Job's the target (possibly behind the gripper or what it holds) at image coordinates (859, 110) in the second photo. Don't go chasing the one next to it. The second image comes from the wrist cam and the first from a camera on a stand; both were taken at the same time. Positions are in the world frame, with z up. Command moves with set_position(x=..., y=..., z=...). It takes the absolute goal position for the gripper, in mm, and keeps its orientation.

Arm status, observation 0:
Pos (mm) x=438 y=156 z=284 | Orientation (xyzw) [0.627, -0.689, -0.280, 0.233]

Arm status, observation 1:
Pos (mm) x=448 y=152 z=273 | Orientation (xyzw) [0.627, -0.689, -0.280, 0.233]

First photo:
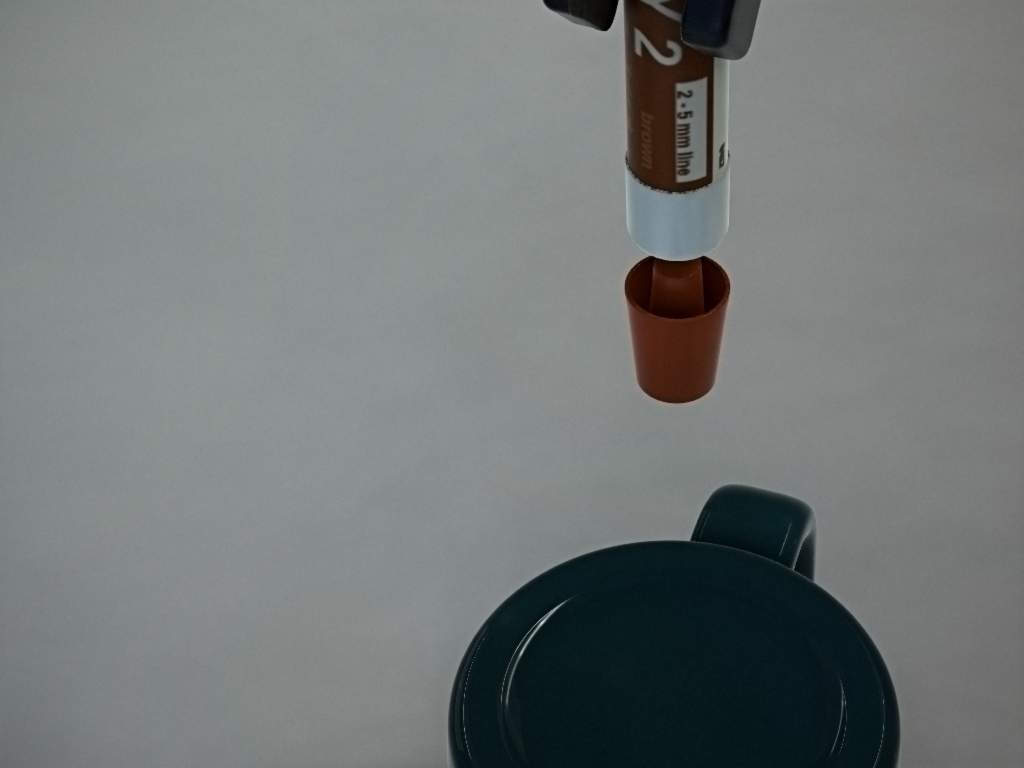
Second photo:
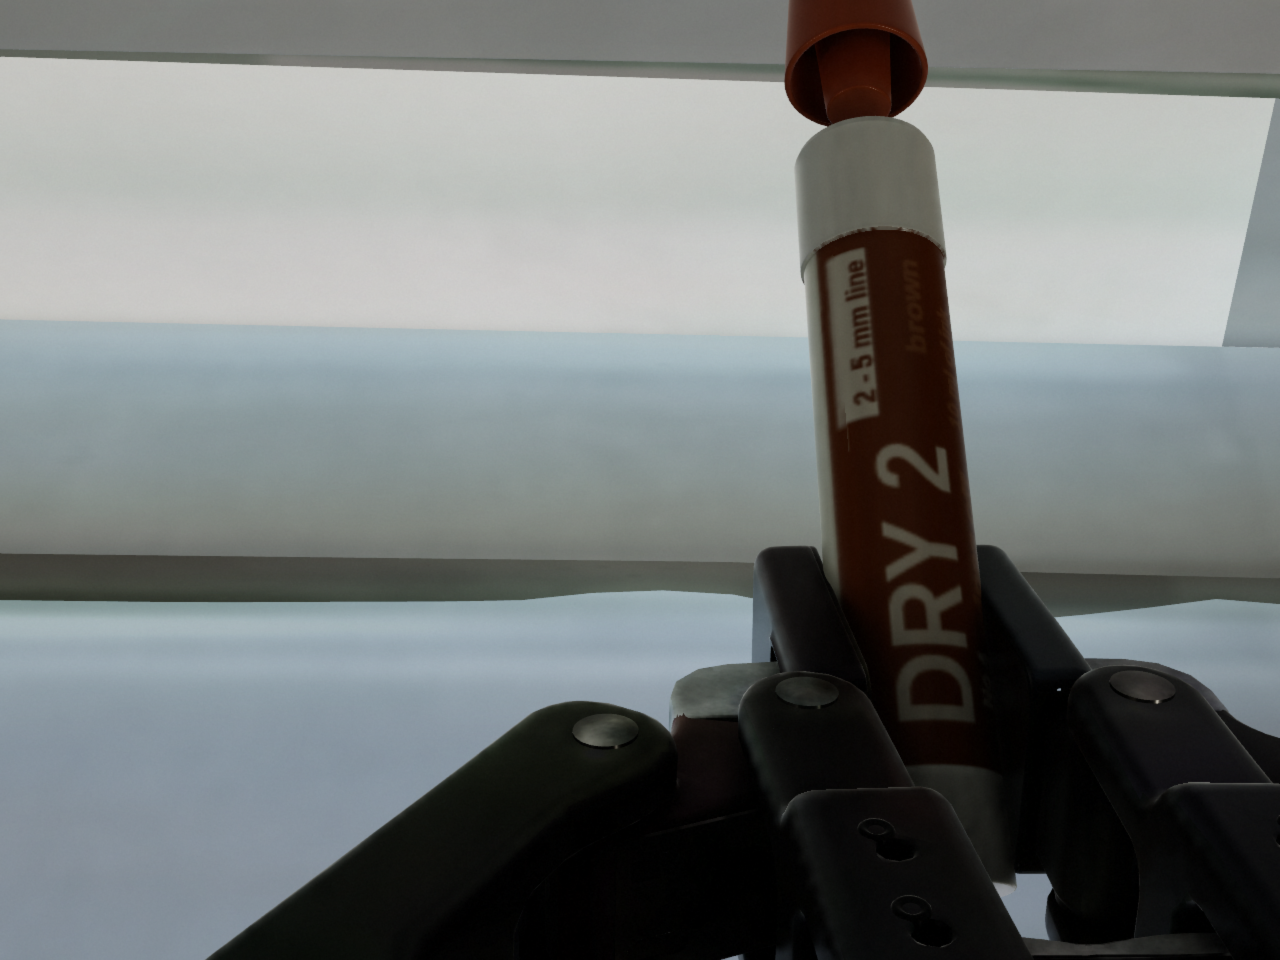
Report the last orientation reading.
[0.627, -0.689, -0.280, 0.233]

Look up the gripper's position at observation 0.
x=438 y=156 z=284
